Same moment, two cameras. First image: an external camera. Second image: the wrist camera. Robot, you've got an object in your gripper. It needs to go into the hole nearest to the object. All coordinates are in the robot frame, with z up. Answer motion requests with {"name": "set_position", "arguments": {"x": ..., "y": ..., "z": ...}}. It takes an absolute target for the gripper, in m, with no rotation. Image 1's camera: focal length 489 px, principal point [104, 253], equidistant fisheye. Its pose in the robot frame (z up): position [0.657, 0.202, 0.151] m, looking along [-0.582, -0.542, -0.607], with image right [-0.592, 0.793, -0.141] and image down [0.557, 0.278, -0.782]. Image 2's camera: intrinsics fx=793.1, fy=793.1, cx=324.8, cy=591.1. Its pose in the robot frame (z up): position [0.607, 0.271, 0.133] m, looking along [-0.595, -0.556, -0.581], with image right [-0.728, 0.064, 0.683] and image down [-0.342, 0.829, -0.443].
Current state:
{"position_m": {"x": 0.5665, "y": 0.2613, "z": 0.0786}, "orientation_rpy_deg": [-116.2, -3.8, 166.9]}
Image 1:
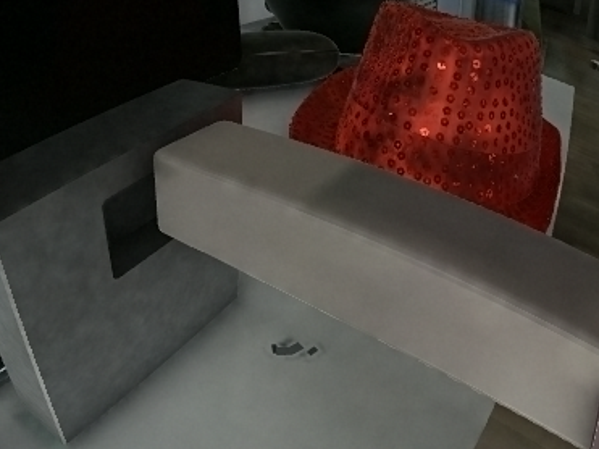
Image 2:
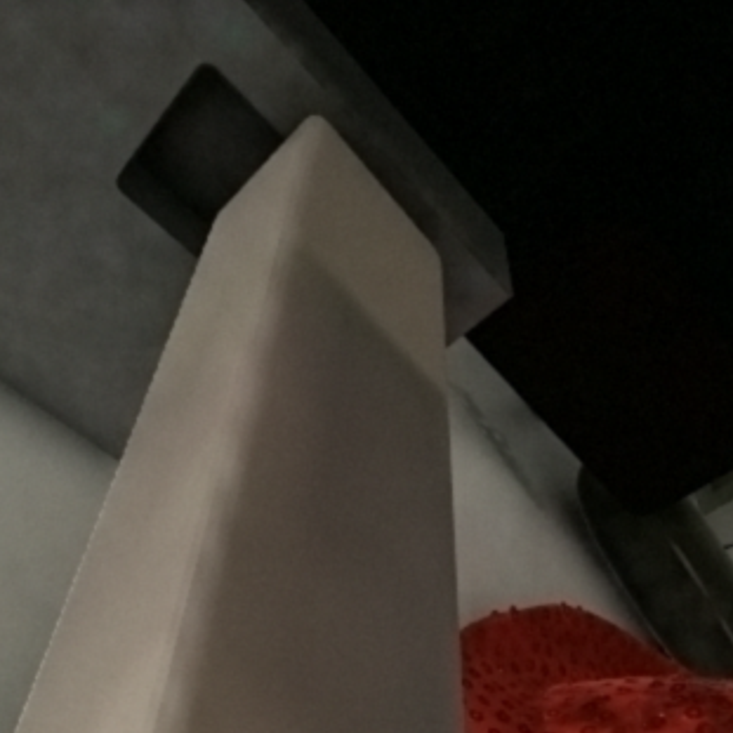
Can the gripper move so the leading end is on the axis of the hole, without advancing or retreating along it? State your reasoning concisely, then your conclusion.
Now at {"x": 0.5665, "y": 0.2613, "z": 0.0786}
Move by {"x": 0.0152, "y": -0.0029, "z": -0.0086}
x: 0.5665 + 0.0152 = 0.5817
y: 0.2613 - 0.0029 = 0.2584
z: 0.0786 - 0.0086 = 0.0700
Final answer: {"name": "set_position", "arguments": {"x": 0.5817, "y": 0.2584, "z": 0.0700}}
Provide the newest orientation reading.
[-116.2, -3.8, 166.9]
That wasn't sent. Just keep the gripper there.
{"name": "set_position", "arguments": {"x": 0.5665, "y": 0.2613, "z": 0.0786}}
